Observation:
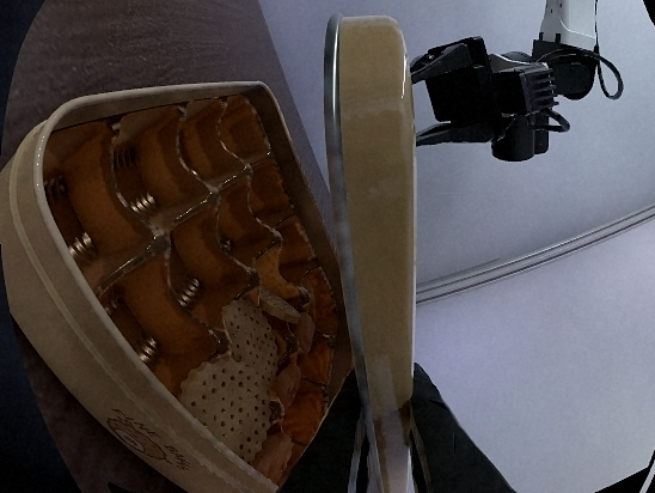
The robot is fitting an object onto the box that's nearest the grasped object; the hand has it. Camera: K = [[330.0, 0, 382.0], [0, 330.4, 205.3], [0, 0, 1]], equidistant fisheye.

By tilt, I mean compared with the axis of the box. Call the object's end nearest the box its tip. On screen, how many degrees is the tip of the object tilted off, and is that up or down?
13°, up

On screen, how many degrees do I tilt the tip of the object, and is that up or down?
13°, down

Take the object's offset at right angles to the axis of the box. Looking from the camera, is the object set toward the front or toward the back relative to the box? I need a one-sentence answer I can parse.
It is set toward the back.

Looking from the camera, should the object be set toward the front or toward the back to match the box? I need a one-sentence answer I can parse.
It should be set toward the front.

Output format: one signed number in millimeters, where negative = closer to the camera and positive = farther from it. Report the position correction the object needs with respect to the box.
-11.8

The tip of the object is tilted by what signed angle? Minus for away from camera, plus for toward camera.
+8°
